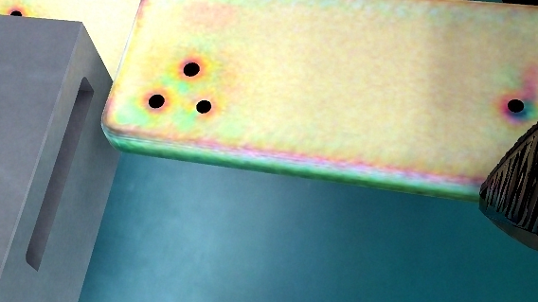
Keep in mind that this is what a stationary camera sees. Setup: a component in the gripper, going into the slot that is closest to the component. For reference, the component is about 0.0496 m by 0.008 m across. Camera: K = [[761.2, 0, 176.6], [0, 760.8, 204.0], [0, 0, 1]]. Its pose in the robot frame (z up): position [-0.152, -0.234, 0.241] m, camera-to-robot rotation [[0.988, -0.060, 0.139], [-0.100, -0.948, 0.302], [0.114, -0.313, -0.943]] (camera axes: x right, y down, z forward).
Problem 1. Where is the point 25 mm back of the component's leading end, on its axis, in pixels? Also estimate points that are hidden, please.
(217, 69)
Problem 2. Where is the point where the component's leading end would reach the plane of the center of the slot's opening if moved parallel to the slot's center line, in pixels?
(98, 56)
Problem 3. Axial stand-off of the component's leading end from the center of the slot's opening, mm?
7.6 mm
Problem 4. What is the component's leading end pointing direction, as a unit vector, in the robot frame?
[-0.89, 0.32, -0.32]
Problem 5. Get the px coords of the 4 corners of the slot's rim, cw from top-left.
(83, 73), (94, 91), (37, 271), (23, 260)
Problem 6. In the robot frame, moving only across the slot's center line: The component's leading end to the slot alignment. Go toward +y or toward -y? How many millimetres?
31.5 mm -y
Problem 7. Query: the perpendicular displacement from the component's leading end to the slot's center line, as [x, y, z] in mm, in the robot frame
[-11.2, -31.5, 0.6]
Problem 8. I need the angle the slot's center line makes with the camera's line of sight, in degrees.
65.4
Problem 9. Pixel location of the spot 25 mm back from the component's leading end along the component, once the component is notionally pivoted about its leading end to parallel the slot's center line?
(218, 68)
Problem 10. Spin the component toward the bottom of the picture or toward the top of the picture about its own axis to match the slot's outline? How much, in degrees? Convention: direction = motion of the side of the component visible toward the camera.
2.2 deg down
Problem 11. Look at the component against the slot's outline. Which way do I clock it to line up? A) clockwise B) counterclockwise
B
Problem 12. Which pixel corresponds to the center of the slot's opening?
(61, 170)
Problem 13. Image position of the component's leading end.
(125, 59)
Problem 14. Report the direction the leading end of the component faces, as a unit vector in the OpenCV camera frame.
[-0.95, -0.15, 0.28]
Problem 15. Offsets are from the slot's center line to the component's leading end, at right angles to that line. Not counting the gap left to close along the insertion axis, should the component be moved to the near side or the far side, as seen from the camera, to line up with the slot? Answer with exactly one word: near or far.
near
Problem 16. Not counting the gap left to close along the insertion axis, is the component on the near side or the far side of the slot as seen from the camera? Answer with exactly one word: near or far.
far
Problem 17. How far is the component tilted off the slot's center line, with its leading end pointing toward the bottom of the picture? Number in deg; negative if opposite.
-0.4
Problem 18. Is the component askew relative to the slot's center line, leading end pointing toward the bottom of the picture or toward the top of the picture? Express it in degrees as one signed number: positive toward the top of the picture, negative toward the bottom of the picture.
0.4
